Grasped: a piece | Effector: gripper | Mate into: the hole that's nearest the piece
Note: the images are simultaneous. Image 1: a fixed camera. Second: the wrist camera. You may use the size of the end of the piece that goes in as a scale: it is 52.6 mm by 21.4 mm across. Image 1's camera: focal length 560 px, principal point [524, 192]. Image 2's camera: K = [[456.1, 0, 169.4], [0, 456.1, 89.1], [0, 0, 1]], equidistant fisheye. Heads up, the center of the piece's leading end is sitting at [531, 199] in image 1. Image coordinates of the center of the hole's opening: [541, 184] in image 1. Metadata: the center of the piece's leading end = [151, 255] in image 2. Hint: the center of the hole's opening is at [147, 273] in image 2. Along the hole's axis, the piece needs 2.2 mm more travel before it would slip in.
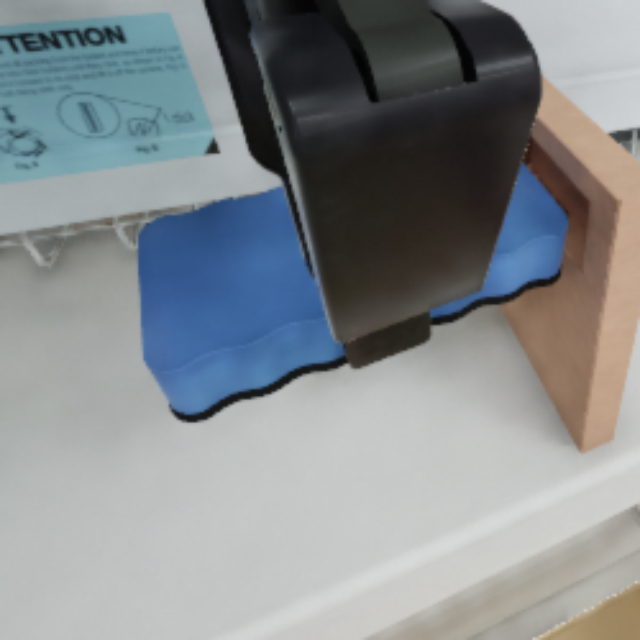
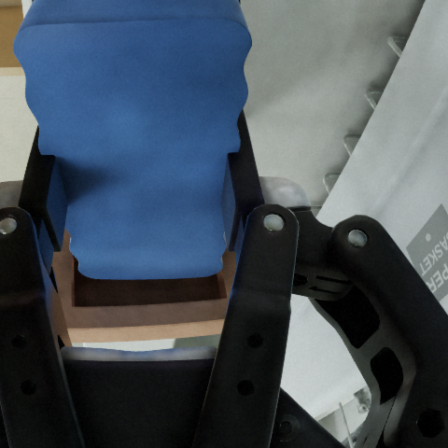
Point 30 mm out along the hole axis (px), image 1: [449, 207]
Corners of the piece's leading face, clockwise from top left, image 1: [500, 134], [573, 219], [565, 270], [498, 183]
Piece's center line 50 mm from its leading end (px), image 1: [379, 247]
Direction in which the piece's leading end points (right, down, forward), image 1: [0.87, -0.27, 0.40]
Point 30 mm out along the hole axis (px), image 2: [150, 229]
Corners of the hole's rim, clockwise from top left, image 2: [71, 247], [216, 240], [228, 298], [70, 307]
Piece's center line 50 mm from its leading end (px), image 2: [144, 168]
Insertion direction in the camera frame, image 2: [-0.06, 0.79, 0.61]
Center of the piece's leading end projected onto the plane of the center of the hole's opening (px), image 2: [151, 258]
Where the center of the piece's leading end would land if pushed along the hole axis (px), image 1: [537, 198]
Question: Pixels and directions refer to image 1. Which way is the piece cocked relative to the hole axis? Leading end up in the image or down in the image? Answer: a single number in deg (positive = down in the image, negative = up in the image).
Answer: -3
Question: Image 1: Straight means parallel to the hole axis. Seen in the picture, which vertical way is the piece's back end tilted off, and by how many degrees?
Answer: Down, 3°
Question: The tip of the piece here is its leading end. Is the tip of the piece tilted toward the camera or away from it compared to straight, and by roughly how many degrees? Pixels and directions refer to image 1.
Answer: Away from the camera, 3°
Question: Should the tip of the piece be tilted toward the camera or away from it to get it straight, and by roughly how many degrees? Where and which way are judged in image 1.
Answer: Toward the camera, 3°
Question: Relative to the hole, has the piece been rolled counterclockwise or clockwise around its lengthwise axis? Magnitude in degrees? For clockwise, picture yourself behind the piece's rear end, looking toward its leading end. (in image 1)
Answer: Clockwise, 5 degrees
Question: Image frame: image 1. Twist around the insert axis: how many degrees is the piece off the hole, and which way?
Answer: 5°, clockwise
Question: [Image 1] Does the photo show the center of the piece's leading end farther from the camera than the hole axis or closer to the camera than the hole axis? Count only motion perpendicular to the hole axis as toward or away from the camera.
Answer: Farther
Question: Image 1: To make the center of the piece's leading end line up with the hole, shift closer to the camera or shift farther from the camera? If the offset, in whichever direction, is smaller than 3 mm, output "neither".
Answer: Closer
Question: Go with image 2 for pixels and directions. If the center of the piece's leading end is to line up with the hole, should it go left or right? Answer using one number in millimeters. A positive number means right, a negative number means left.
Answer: -1.2
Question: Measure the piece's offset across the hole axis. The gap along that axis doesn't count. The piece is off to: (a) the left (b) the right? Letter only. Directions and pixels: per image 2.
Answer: b
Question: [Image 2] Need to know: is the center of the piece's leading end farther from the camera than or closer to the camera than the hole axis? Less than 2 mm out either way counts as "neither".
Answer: Farther
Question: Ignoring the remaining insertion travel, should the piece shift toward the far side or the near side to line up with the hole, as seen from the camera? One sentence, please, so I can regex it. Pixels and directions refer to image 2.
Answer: It should shift toward the near side.
